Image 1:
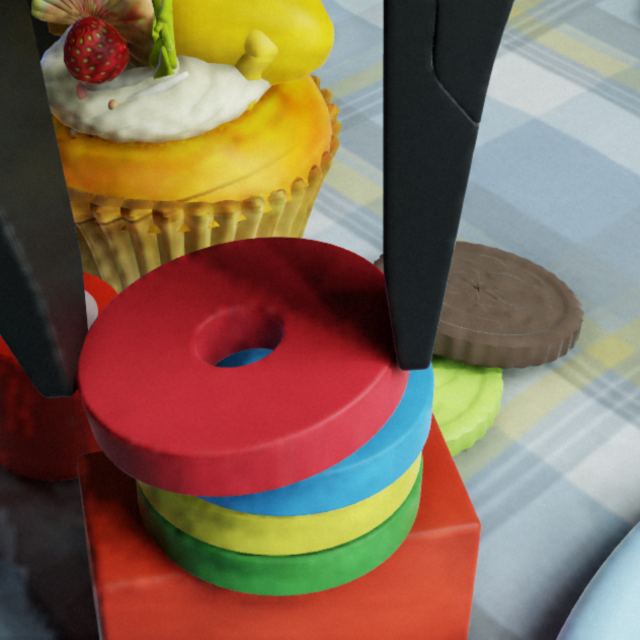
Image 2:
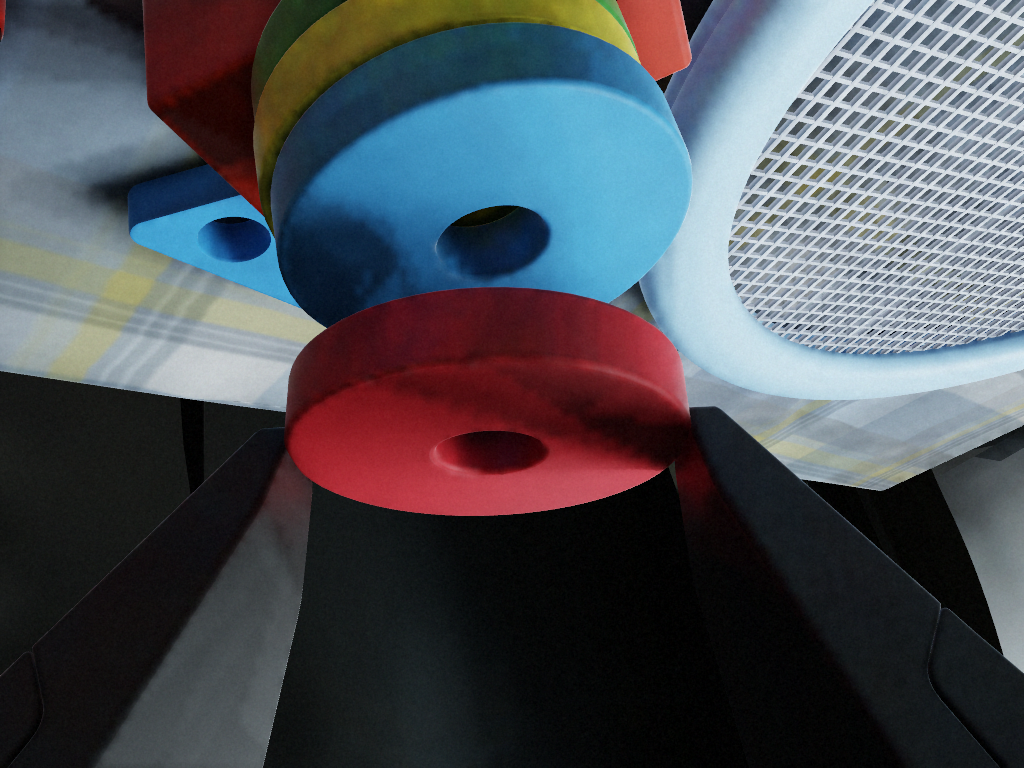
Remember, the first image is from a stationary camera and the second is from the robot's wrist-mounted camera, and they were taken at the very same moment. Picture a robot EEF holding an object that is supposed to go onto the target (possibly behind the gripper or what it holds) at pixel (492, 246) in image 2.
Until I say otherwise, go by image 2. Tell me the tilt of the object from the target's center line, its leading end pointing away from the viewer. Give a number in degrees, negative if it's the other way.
-0.2
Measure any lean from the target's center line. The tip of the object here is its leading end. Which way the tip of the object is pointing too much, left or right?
It points too much to the right.
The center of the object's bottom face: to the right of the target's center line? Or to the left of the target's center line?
left
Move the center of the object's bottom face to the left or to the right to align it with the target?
right
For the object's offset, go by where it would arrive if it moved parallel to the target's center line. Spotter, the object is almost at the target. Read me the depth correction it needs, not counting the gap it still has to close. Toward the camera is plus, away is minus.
+13 mm
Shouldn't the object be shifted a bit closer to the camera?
Yes
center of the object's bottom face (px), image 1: x=249, y=379
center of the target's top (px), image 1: x=284, y=369
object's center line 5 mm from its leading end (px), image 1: x=242, y=351
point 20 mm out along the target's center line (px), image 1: x=284, y=259
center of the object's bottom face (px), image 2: x=487, y=390
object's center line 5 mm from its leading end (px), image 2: x=488, y=430
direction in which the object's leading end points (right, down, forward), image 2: [-0.04, -0.89, 0.45]
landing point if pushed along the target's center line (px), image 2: x=470, y=320
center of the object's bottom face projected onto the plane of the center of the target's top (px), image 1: x=250, y=431
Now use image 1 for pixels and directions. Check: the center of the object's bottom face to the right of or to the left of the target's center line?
left
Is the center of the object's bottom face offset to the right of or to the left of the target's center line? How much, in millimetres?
5 mm left
